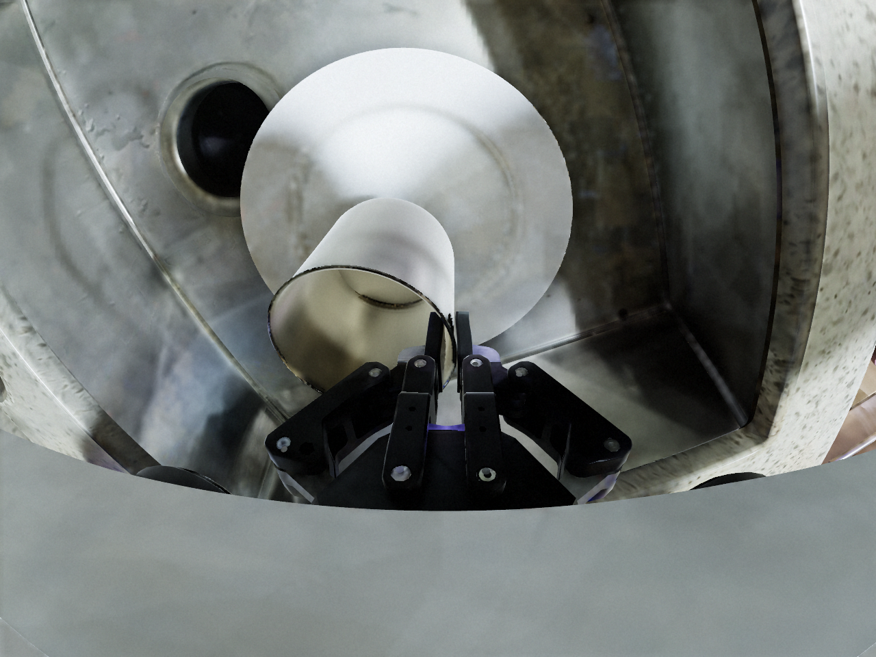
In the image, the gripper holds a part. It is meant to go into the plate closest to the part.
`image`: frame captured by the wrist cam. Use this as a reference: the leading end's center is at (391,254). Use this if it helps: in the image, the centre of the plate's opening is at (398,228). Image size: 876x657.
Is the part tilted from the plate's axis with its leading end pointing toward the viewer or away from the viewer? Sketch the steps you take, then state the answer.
Leading end at (391,254)
50 mm back along its center line: (378,305)
If it were straight, that would be at (381,296)
The difference has a component of 10.0 px away from the viewer
At about 1.58 px/mm, that's 10.0 / 1.58 = 6.3 mm
Its rear end leans asin(6.3 / 50) = 7° that way, so its leading end points toward the viewer
Answer: Toward

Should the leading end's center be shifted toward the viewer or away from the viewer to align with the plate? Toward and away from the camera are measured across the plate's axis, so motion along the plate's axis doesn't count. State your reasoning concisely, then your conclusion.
Leading end at (391,254), plate at (398,228)
Gap along the axis ≈ 12.6 mm
Pushed straight in, it lands at (393,246)
Its miss has a component of 18.9 px away from the viewer
Scale that way ≈ 1.4 px/mm
Offset = 18.9 / 1.4 = 13.5 mm
Answer: Toward

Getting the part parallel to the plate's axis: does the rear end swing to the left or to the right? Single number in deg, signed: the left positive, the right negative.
0
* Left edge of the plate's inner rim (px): (246,194)
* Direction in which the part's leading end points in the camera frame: [0.05, -0.68, 0.73]
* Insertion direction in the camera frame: [0.01, -0.59, 0.81]
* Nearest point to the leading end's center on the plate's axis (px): (396,235)
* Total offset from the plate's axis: 13.5 mm
